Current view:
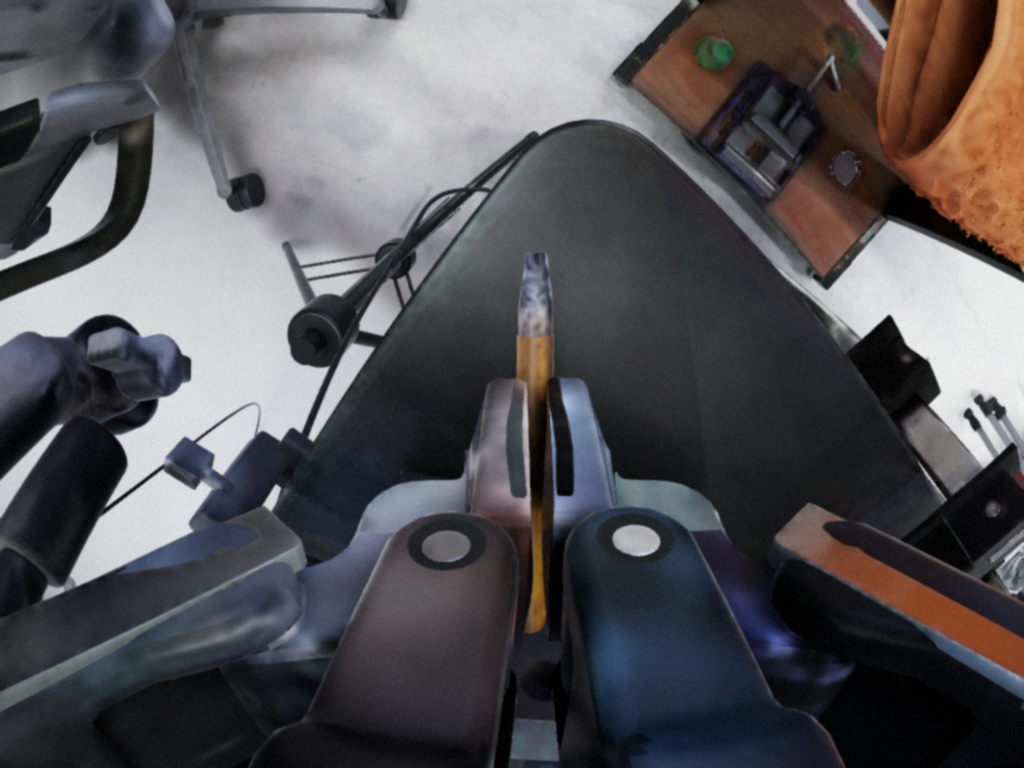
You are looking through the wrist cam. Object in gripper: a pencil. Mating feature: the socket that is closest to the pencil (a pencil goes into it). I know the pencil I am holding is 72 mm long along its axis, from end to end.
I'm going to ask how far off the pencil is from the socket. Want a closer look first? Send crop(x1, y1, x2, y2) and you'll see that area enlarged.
crop(340, 440, 650, 750)
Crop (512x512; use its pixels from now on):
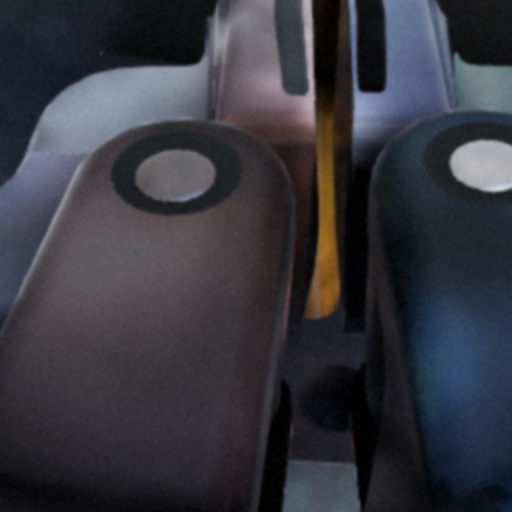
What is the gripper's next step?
Tilt the pencil's back end 10 degrees to the right and 12 degrees nearer to the camera, pivoting on its leading end. Move the pencil 6 mm to the right and 7 mm nearer to the camera. Then push it straight in.
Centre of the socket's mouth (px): (335, 397)
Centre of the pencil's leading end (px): (313, 306)
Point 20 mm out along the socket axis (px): (365, 315)
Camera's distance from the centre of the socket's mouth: 11.2 cm
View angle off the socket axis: 29 degrees
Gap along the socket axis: 9 mm
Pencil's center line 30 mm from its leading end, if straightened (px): (356, 142)
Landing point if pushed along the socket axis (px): (303, 343)
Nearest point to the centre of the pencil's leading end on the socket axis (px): (348, 362)
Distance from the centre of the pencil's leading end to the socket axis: 9 mm
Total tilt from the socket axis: 15 degrees
